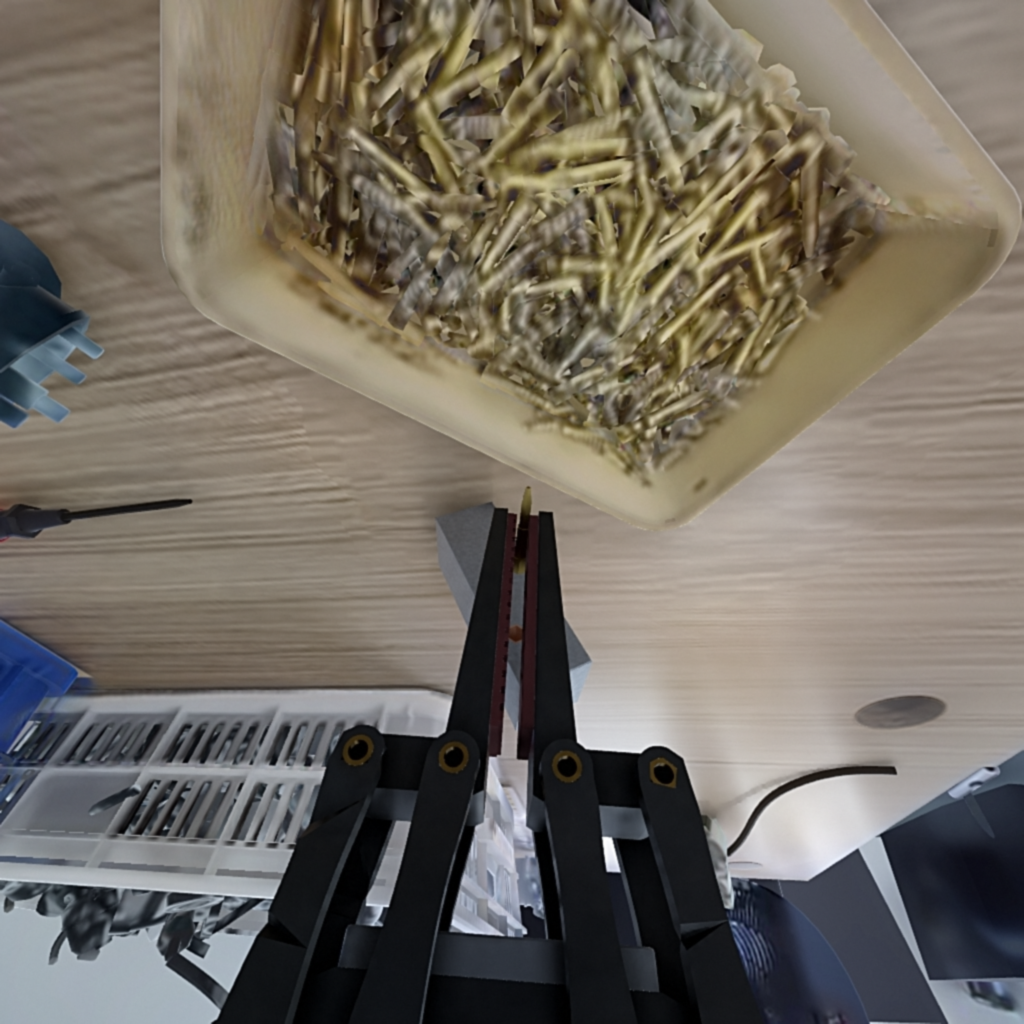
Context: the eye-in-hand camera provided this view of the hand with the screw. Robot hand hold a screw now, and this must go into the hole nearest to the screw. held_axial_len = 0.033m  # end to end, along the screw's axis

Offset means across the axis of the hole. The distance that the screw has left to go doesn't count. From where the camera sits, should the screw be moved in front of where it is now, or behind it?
in front
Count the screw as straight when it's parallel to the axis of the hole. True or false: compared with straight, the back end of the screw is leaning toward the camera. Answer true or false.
false
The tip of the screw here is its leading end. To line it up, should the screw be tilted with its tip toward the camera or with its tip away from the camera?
Tilt it 16° with its tip away from the camera.
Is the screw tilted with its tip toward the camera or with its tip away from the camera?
It's tilted 16° with its tip toward the camera.
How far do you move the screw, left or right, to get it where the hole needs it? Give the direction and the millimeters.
2.1 mm right
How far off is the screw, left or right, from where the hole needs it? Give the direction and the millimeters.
2.1 mm left
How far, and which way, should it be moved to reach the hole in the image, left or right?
2.1 mm right
